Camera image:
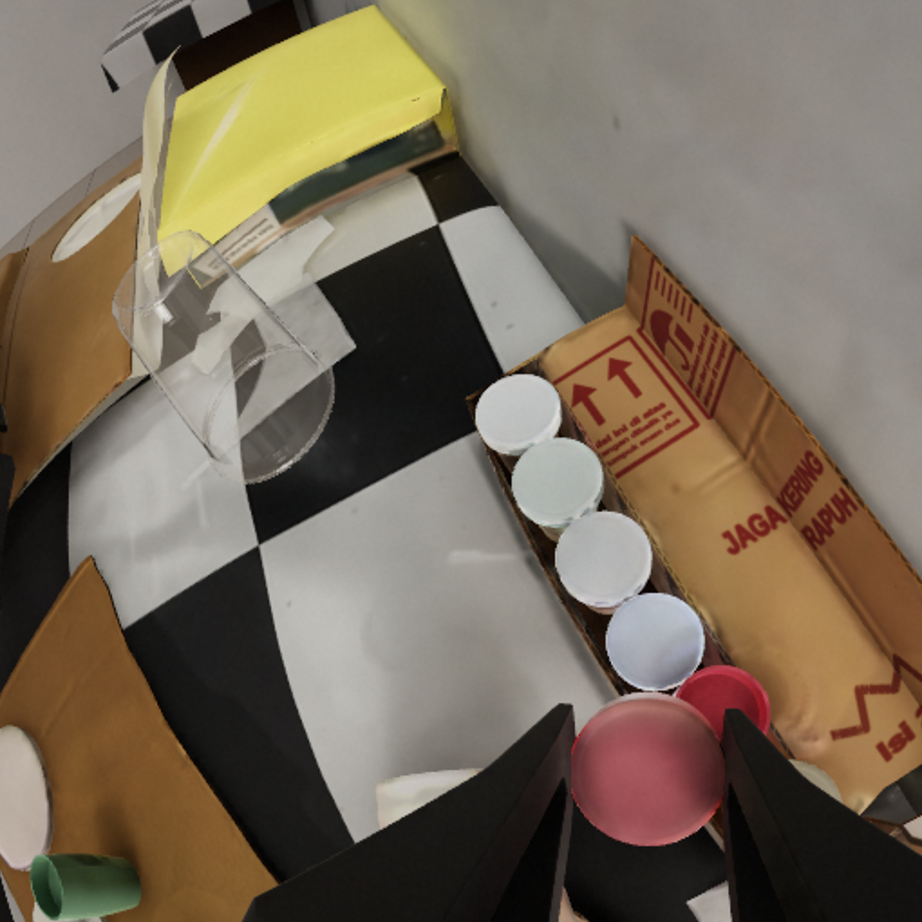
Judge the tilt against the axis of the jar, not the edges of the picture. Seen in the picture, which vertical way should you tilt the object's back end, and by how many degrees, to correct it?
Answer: Up, 14°
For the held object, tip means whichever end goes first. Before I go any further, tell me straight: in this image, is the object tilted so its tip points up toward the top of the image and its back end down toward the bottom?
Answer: Yes
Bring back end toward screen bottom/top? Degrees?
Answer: Toward screen top, 14°
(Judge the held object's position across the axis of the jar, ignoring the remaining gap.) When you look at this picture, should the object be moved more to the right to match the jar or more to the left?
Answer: right
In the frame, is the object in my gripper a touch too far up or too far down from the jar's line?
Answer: down
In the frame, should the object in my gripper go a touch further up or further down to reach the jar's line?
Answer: up
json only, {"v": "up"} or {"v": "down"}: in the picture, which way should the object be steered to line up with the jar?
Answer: {"v": "up"}
